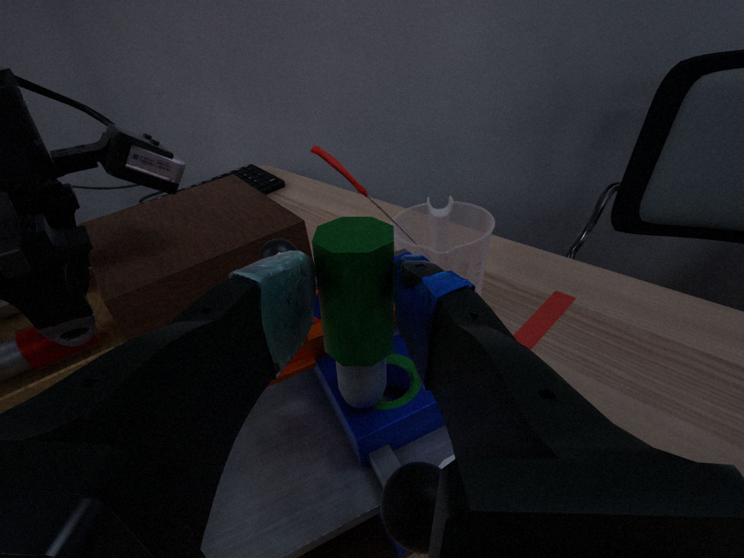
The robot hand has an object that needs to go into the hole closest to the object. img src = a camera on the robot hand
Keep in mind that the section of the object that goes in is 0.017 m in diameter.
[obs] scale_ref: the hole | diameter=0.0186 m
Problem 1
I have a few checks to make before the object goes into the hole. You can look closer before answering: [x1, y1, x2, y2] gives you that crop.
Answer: [250, 210, 550, 510]
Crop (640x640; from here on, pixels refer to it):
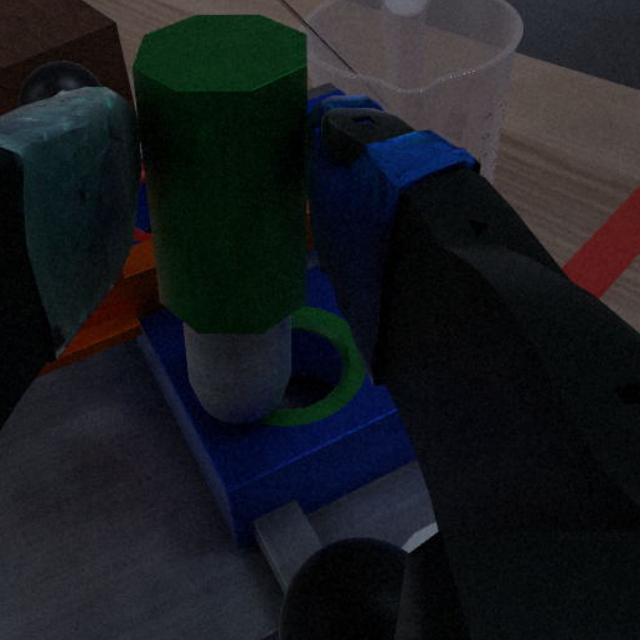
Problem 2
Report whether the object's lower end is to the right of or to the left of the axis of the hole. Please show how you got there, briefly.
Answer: Lower end at (241, 390), hole at (290, 361)
Gap along the axis ≈ 2.0 mm
Pushed straight in, it lands at (242, 398)
Its miss has a component of 52.6 px to the left
Scale that way ≈ 5.81 px/mm
Offset = 52.6 / 5.81 = 9.1 mm
=> left
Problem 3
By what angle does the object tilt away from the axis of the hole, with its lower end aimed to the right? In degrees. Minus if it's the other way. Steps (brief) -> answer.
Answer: Lower end at (241, 390)
50 mm back along its center line: (226, 137)
If it were straight, that would be at (196, 148)
The difference has a component of 31.3 px to the right
At about 7.34 px/mm, that's 31.3 / 7.34 = 4.3 mm
Its rear end leans asin(4.3 / 50) = 5° that way, so its lower end points to the left
=> -5
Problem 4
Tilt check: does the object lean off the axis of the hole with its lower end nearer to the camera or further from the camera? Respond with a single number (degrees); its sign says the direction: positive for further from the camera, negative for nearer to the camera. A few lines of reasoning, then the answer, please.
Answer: If it were straight, the object would be seen about 40° from end-on
It's seen about 42° from end-on
Its rear end leans 42 - 40 = 2° further from the camera, so its lower end points nearer to the camera
=> -2
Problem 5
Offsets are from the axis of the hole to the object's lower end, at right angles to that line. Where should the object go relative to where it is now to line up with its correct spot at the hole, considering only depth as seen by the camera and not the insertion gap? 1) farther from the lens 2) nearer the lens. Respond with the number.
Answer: 1
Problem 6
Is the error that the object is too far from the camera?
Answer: No
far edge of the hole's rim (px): (282, 320)
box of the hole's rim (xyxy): [234, 320, 345, 407]
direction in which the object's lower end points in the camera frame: [0.03, 0.84, 0.54]
